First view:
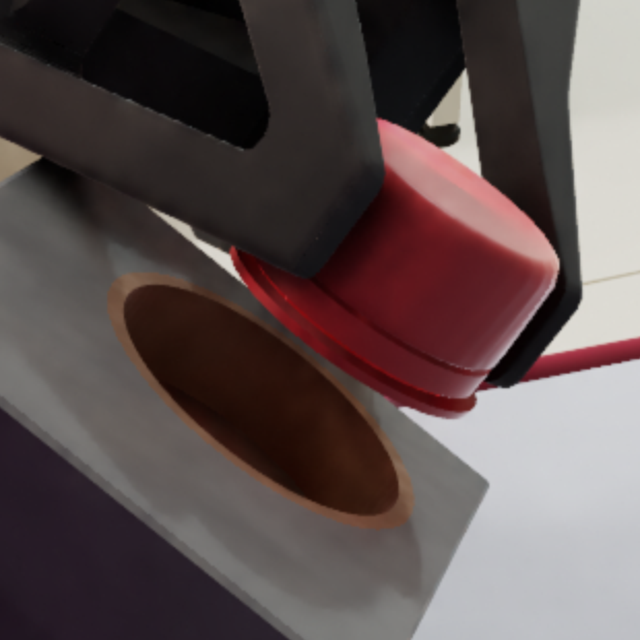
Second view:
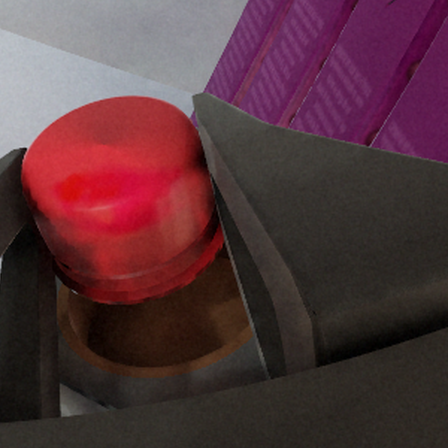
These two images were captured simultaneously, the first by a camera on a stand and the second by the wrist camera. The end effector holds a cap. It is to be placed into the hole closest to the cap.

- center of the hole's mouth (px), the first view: (263, 397)
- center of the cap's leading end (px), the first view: (348, 331)
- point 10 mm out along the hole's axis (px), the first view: (315, 332)
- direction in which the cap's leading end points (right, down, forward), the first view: [-0.56, 0.77, 0.31]
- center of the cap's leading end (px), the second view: (137, 233)
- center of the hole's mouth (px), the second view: (166, 284)
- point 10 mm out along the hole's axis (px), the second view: (153, 247)
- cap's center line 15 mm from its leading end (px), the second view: (114, 172)
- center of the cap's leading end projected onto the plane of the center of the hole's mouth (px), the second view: (154, 279)
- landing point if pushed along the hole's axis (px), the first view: (282, 413)
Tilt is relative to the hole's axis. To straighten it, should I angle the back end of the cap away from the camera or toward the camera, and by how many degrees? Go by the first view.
Toward the camera, 3.1 degrees
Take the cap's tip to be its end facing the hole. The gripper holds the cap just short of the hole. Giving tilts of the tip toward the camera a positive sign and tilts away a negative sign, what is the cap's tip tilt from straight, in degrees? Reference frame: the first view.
+3.1°
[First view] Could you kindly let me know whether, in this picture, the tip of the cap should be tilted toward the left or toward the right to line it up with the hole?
The tip should be tilted toward the left.
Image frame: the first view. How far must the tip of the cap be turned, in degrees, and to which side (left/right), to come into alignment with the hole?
2.8 degrees, left
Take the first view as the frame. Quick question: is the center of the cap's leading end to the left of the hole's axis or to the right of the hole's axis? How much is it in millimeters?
2.8 mm right
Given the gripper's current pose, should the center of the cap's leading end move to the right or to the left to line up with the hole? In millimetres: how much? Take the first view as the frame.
2.8 mm left
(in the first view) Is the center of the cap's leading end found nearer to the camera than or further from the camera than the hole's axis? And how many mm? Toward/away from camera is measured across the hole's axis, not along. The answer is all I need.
0.1 mm nearer
